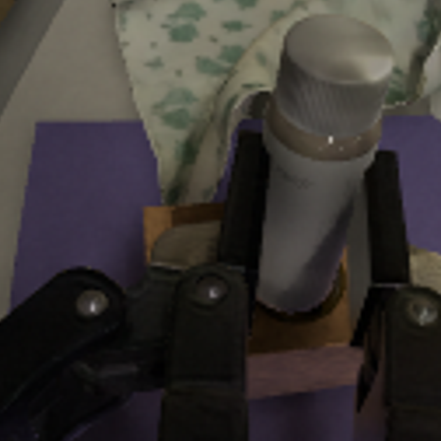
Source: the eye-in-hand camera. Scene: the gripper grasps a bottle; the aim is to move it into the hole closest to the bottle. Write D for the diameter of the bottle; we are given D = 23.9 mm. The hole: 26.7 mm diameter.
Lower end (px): (288, 276)
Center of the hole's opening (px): (295, 277)
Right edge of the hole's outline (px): (339, 287)
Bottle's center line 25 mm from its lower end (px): (301, 220)
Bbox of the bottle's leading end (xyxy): [244, 241, 331, 314]
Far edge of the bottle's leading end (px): (297, 242)
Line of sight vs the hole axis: 24°
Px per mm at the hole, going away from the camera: 3.1
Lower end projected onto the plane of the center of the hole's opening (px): (281, 301)
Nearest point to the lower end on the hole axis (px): (303, 250)

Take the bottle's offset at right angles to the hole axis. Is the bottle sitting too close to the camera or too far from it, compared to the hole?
Too close

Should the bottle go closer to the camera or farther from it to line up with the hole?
Farther

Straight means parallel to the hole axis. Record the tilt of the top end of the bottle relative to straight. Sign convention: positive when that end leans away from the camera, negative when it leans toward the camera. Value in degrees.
9°

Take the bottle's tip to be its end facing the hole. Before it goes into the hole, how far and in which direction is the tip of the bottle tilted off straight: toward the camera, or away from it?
9° toward the camera
